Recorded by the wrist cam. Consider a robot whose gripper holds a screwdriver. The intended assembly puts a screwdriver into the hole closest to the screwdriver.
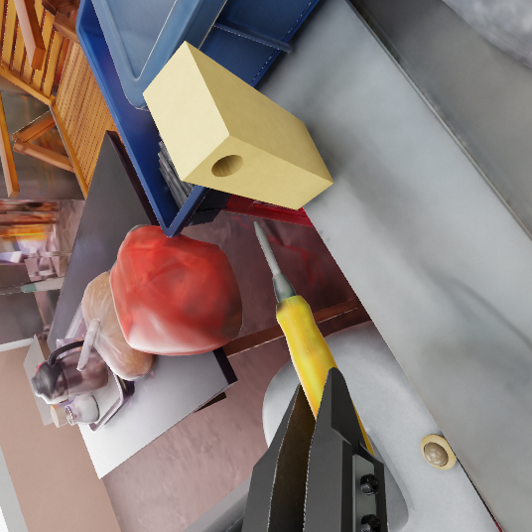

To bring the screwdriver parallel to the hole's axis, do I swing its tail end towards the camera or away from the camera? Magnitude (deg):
5 degrees away
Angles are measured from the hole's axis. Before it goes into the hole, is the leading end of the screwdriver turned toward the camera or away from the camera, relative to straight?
away
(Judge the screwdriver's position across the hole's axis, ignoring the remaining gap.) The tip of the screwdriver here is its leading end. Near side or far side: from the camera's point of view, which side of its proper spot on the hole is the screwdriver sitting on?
Far side
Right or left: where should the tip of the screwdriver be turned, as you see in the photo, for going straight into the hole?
left
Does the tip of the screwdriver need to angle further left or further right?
Further left
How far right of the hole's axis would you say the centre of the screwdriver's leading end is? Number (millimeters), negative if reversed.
0.6
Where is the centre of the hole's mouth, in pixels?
(227, 166)
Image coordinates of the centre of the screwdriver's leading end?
(255, 222)
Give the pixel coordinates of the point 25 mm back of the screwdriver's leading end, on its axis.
(276, 273)
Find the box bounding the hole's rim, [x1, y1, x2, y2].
[211, 154, 243, 177]
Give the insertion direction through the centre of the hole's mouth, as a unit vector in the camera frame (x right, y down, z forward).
[-0.43, -0.89, 0.14]
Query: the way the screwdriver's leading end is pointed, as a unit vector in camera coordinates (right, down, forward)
[-0.38, -0.89, 0.23]
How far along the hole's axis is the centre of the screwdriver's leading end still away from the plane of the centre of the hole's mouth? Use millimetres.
26.4 mm
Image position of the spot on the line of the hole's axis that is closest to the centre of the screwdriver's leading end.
(252, 219)
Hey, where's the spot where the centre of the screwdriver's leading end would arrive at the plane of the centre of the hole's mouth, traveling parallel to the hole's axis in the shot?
(231, 170)
